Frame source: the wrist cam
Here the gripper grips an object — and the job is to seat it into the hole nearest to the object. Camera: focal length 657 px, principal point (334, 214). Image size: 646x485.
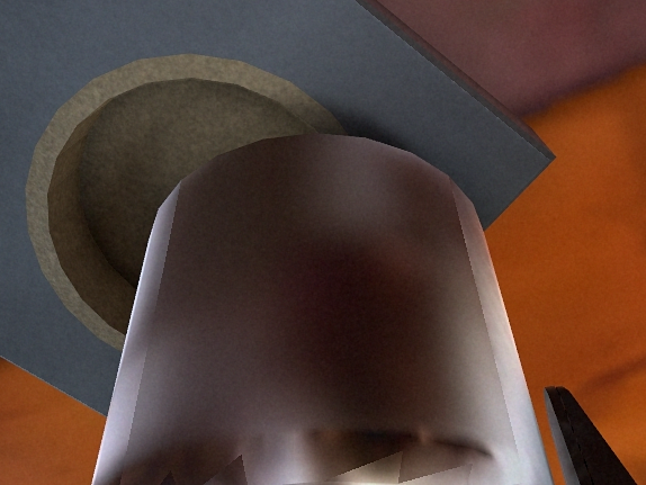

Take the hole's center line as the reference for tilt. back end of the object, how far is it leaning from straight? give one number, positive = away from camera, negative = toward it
+18°
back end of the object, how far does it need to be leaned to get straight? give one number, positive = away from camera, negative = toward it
-18°
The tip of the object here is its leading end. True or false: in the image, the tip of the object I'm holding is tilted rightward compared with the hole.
False
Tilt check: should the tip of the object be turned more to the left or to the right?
right
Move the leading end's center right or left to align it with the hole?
Left
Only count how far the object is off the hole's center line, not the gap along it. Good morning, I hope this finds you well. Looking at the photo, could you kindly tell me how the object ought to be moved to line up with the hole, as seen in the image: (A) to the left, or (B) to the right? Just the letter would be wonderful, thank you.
A
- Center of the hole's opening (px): (204, 234)
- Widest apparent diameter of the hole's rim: 321 px
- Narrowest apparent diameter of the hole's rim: 278 px
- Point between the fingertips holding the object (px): (340, 421)
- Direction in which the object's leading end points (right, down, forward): [-0.03, -0.69, 0.72]
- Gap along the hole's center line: 9.3 mm
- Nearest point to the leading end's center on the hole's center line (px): (192, 259)
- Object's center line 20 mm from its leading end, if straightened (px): (309, 338)
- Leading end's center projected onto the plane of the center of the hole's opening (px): (321, 241)
